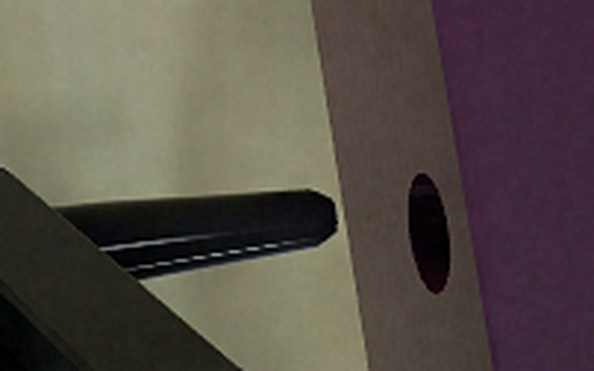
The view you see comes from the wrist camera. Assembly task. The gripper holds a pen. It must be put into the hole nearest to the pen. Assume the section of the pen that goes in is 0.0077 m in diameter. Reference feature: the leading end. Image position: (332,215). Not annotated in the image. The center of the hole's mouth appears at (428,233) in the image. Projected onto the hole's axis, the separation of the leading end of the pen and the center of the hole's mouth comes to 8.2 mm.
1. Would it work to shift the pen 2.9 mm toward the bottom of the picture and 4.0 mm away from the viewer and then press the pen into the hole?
Not yet. That move goes the wrong way. Move the pen 2.9 mm toward the bottom of the picture and 4.0 mm toward the viewer. Then slide it straight in.
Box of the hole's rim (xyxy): [407, 172, 450, 294]
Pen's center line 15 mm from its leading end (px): (181,234)
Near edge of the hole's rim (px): (448,231)
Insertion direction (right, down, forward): [0.95, -0.12, 0.27]
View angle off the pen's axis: 75 deg
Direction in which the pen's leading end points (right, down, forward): [0.96, -0.11, 0.27]
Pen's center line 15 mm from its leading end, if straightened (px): (181,235)
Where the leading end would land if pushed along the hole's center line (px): (411,205)
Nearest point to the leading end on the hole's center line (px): (347,244)
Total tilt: 0 deg
